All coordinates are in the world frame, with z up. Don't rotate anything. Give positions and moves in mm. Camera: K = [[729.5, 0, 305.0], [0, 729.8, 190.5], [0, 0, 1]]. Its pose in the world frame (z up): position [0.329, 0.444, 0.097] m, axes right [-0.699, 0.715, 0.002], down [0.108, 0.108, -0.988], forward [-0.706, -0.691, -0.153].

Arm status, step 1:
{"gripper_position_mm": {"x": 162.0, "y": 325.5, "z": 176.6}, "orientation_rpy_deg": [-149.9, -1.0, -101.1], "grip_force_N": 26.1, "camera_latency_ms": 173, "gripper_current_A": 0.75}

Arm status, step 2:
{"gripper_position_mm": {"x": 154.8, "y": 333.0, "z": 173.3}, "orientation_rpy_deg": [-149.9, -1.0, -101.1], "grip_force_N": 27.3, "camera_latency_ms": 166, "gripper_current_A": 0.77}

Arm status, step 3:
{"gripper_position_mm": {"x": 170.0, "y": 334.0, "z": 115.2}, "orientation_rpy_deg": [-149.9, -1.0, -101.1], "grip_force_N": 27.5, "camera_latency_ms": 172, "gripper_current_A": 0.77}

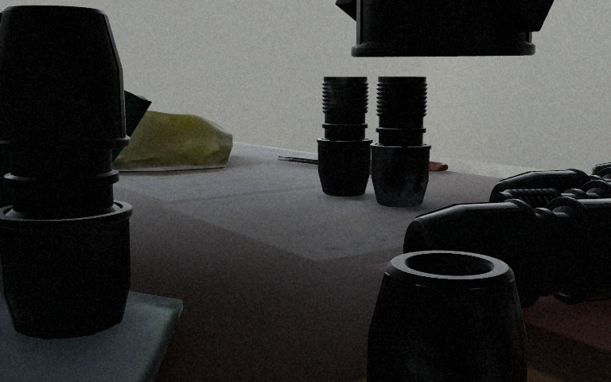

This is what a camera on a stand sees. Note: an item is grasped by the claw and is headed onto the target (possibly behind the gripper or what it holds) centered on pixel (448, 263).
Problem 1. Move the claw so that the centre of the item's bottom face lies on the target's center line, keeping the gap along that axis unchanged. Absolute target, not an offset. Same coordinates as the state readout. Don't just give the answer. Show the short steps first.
Now at {"x": 170.0, "y": 334.0, "z": 115.2}
Move by {"x": -5.7, "y": 0.7, "z": 0.0}
x: 170.0 - 5.7 = 164.3
y: 334.0 + 0.7 = 334.7
z: 115.2 + 0.0 = 115.2
So: {"x": 164.3, "y": 334.7, "z": 115.2}
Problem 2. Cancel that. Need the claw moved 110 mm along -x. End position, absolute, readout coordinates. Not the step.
{"x": 60.0, "y": 334.0, "z": 115.2}
